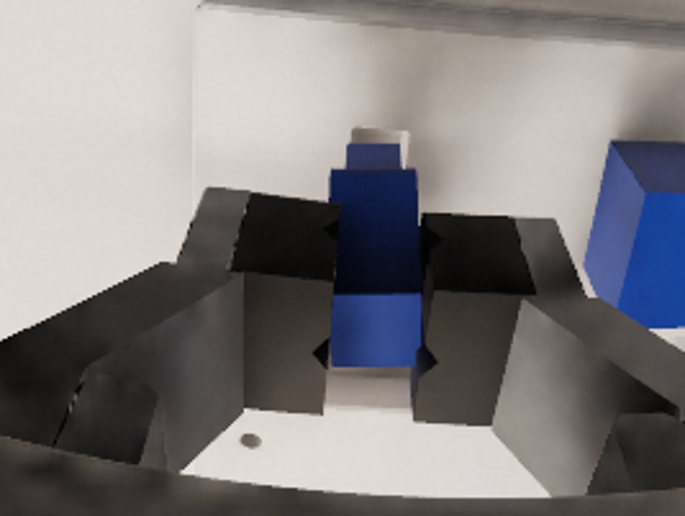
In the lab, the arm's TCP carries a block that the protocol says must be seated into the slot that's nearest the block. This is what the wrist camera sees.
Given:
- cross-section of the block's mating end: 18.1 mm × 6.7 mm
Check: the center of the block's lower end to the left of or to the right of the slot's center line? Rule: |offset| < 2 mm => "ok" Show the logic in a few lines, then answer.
Leading end at (374, 206), slot at (374, 194)
Gap along the axis ≈ 6.3 mm
Pushed straight in, it lands at (374, 183)
Its miss has a component of 0.1 px to the left
Scale that way ≈ 7.37 px/mm
Offset = 0.1 / 7.37 = 0.0 mm
Final answer: ok
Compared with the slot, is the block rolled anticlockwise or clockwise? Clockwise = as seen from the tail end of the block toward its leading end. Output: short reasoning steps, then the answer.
Across its leading end, its midline runs from (348, 206) to (400, 206)
Matched to the slot, that would run from (348, 204) to (400, 208)
So it's rolled about 5° anticlockwise
Final answer: anticlockwise
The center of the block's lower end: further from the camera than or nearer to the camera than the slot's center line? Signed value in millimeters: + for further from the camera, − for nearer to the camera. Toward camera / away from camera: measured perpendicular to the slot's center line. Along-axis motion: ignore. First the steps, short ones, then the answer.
Leading end at (374, 206), slot at (374, 194)
Gap along the axis ≈ 6.3 mm
Pushed straight in, it lands at (374, 183)
Its miss has a component of 10.2 px nearer to the camera
Scale that way ≈ 6.42 px/mm
Offset = 10.2 / 6.42 = 1.6 mm
Final answer: -1.6
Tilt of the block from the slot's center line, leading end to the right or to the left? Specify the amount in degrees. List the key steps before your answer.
Leading end at (374, 206)
20 mm back along its center line: (375, 298)
If it were straight, that would be at (376, 298)
The difference has a component of 1.4 px to the left
At about 9.45 px/mm, that's 1.4 / 9.45 = 0.1 mm
Its tail end leans asin(0.1 / 20) = 0° that way
Final answer: 0°
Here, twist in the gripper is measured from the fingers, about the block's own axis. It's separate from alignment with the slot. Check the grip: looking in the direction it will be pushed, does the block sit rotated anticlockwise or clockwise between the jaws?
It sits rotated anticlockwise between the jaws.
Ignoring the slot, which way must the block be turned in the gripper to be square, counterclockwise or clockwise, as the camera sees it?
It must be turned clockwise in the gripper.
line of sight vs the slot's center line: 29°
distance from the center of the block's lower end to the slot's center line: 1.6 mm
